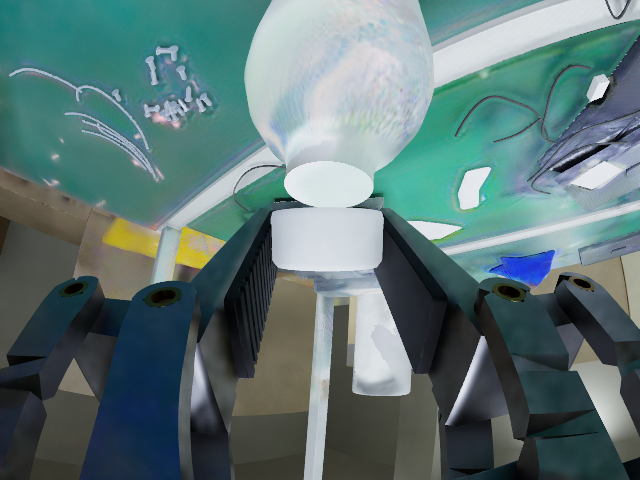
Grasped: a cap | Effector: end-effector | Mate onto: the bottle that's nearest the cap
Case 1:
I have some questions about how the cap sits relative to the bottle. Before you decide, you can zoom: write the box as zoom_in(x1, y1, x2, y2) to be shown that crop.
zoom_in(230, 140, 420, 330)
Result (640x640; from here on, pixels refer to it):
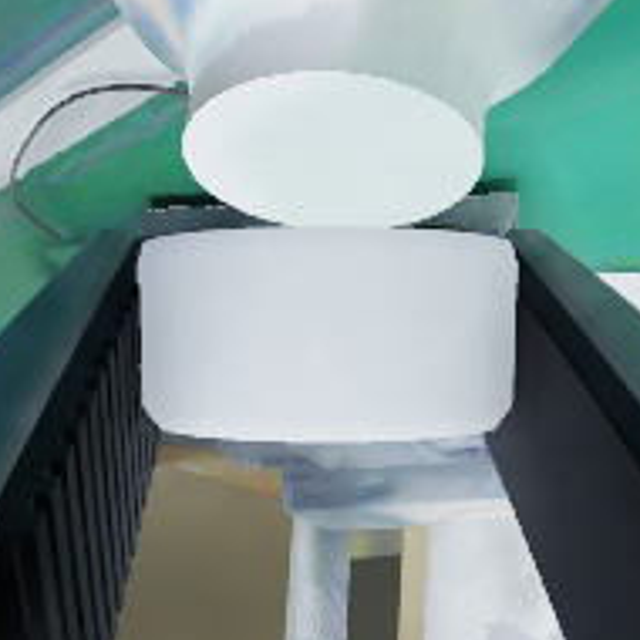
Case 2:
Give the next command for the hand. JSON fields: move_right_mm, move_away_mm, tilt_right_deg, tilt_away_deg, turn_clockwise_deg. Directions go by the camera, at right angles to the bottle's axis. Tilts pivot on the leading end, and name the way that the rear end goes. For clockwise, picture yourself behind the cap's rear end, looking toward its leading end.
{"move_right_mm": 0.0, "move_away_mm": 0.2, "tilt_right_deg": -4, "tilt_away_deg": -22, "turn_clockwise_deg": 0}
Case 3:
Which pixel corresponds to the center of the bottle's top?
x=332, y=160
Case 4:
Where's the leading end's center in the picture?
x=327, y=246
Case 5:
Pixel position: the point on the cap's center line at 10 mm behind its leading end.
x=327, y=351
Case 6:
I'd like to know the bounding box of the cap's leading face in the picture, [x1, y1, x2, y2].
[138, 226, 513, 260]
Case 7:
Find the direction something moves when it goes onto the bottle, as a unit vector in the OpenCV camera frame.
[0.06, -0.93, 0.37]
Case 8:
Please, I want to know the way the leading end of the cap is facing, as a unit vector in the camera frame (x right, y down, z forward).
[0.00, -1.00, 0.00]
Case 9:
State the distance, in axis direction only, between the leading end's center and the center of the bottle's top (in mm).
10 mm
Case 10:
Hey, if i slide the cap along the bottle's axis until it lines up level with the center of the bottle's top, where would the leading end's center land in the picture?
x=332, y=159
